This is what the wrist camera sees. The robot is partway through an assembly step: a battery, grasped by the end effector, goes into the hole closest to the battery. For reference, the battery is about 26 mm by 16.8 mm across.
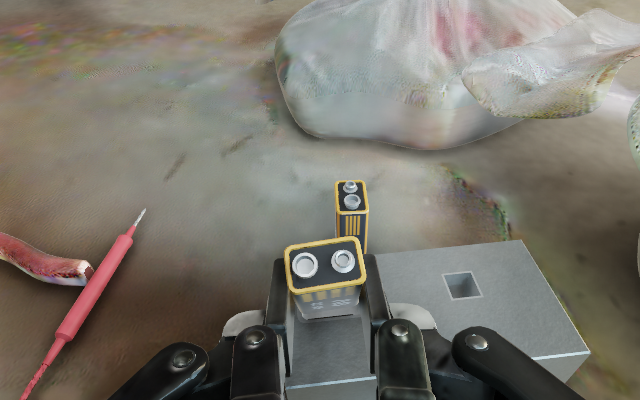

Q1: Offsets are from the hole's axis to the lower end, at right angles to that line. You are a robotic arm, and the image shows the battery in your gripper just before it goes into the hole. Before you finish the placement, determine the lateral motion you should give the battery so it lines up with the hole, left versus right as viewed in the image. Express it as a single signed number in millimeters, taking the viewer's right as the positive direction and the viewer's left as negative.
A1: +2 mm
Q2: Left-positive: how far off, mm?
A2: 2 mm
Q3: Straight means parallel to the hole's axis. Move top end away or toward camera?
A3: away
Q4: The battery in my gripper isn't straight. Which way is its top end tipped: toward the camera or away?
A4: Toward the camera.
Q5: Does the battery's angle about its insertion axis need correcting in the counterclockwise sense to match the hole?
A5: No.
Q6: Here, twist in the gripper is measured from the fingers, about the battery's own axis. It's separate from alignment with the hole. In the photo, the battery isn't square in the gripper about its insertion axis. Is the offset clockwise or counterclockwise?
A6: Counterclockwise
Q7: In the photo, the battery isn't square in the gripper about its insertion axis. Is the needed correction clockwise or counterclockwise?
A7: Clockwise
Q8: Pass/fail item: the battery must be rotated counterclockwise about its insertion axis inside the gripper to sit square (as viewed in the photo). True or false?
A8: False
